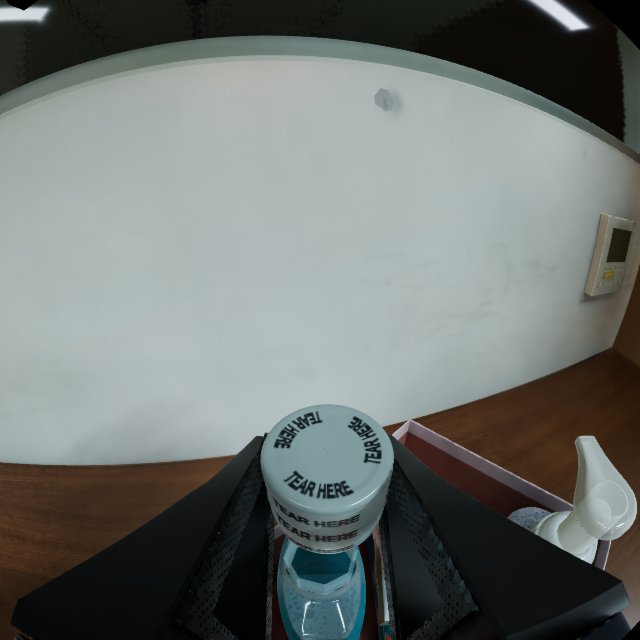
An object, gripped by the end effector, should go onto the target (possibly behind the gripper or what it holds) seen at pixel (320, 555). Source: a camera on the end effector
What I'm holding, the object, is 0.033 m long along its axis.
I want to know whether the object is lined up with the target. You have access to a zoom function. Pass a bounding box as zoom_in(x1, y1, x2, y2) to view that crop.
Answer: zoom_in(170, 380, 430, 640)
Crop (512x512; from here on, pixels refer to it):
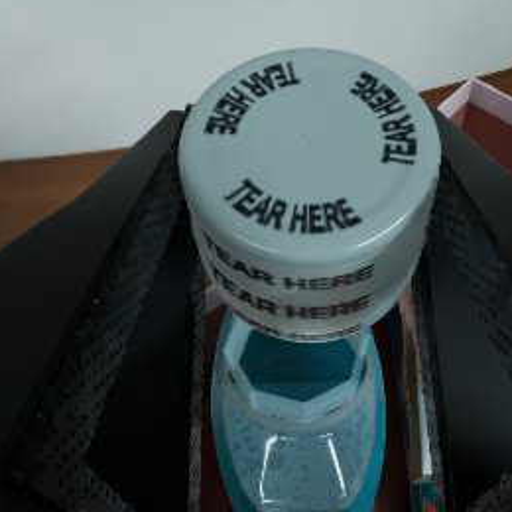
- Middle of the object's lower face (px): (310, 250)
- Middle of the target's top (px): (297, 345)
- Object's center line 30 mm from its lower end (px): (309, 150)
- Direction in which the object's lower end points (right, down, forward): [0.02, 0.84, 0.55]
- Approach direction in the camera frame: [0.01, 0.89, 0.46]
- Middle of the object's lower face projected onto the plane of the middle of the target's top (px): (309, 316)
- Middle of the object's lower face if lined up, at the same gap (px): (295, 284)
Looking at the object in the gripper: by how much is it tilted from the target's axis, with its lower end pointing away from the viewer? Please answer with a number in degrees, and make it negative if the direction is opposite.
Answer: +5.8
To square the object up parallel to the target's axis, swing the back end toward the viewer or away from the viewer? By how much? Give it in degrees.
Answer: Away, 5.8°
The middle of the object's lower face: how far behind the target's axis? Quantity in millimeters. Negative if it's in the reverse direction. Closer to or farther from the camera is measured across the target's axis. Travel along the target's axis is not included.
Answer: +6.3
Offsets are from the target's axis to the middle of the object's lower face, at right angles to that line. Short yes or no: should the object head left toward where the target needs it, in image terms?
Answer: Yes
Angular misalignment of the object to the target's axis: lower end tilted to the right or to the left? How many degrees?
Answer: Right, 0.7°
